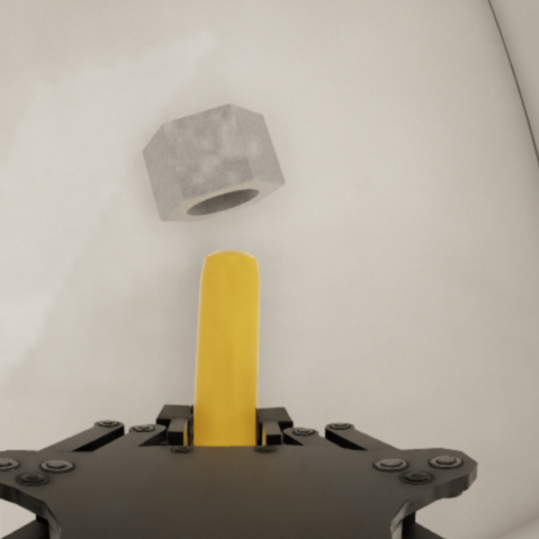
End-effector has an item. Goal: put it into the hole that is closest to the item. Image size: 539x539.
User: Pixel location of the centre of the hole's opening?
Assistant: (223, 202)
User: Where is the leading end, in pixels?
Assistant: (231, 252)
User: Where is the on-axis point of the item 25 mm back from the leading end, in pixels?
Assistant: (228, 335)
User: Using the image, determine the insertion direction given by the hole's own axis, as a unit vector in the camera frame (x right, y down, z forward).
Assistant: [-0.29, -0.93, 0.21]
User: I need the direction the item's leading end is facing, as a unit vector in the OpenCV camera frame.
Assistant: [0.03, -0.97, 0.24]
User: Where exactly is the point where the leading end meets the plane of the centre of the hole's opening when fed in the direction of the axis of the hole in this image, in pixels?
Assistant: (218, 208)
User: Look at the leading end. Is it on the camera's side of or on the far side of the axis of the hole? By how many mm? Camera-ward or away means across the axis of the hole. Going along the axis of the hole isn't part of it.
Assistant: 5.6 mm to the far side
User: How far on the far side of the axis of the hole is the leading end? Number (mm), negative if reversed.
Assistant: 5.6
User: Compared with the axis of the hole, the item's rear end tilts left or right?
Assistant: Left
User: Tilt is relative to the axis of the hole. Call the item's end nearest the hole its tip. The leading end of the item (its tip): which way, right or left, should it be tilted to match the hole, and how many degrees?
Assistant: Left, 19°
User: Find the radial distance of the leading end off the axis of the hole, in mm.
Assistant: 6.0
